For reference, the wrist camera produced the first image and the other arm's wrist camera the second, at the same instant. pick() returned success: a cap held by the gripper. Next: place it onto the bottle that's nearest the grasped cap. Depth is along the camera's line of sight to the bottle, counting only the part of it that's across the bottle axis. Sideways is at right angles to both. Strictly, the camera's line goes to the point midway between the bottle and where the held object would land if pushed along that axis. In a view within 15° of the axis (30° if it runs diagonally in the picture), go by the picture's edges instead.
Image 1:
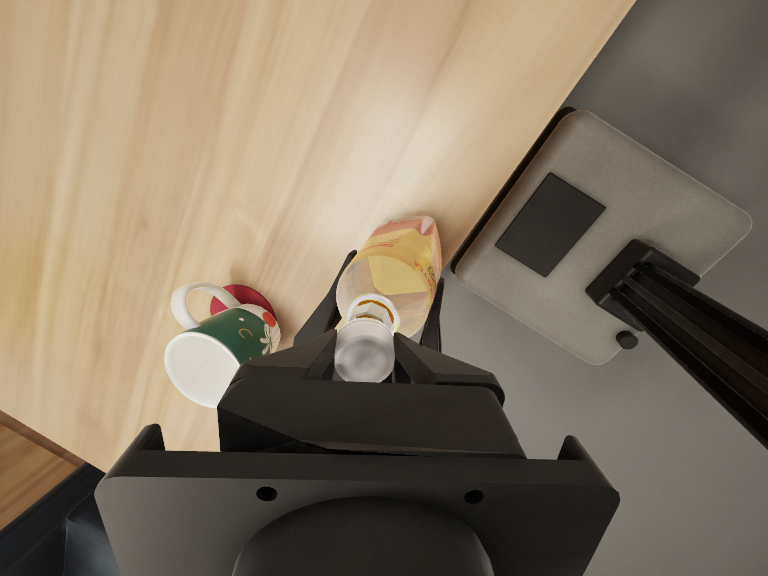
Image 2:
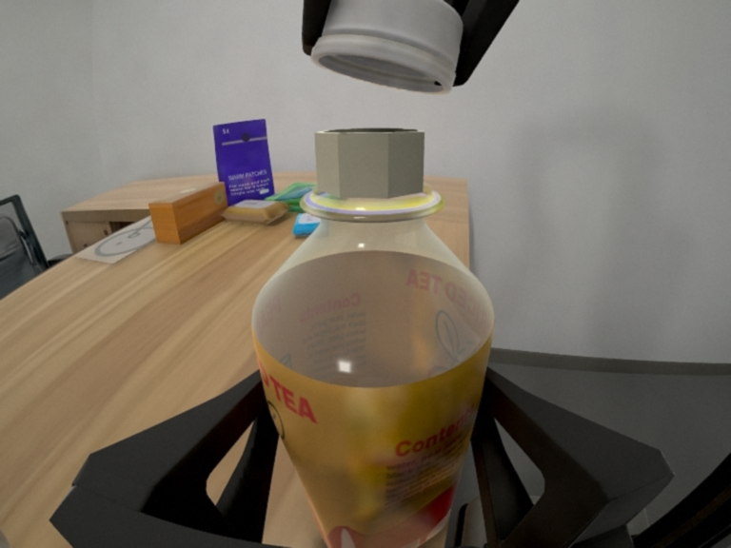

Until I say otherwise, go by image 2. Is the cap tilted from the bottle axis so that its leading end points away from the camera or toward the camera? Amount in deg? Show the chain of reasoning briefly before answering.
Leading end at (380, 74)
10 mm back along its center line: (391, 32)
If it were straight, that would be at (379, 30)
The difference has a component of 0.8 px away from the camera
At about 1.09 px/mm, that's 0.8 / 1.09 = 0.7 mm
Its tail end leans asin(0.7 / 10) = 4° that way, so its leading end points toward the camera
Final answer: toward, 4°

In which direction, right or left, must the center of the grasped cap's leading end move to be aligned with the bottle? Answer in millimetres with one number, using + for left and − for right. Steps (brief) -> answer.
Leading end at (380, 74), bottle at (371, 129)
Gap along the axis ≈ 12.2 mm
Pushed straight on, it lands at (381, 129)
Its miss has a component of 10.0 px right
Scale that way ≈ 4.72 px/mm
Offset = 10.0 / 4.72 = 2.1 mm
Final answer: 2.1

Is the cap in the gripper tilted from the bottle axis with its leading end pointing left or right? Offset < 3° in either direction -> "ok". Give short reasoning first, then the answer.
Leading end at (380, 74)
10 mm back along its center line: (391, 32)
If it were straight, that would be at (379, 30)
The difference has a component of 11.7 px right
At about 4.82 px/mm, that's 11.7 / 4.82 = 2.4 mm
Its tail end leans asin(2.4 / 10) = 14° that way, so its leading end points left
Final answer: left
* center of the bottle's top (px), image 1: (366, 331)
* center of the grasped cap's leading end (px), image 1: (364, 344)
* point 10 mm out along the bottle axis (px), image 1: (361, 341)
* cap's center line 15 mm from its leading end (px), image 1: (364, 360)
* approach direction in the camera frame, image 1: [0.20, -0.36, 0.91]
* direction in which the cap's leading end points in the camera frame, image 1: [-0.06, -0.36, 0.93]
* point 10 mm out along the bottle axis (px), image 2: (370, 84)
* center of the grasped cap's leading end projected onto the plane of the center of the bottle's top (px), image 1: (370, 332)
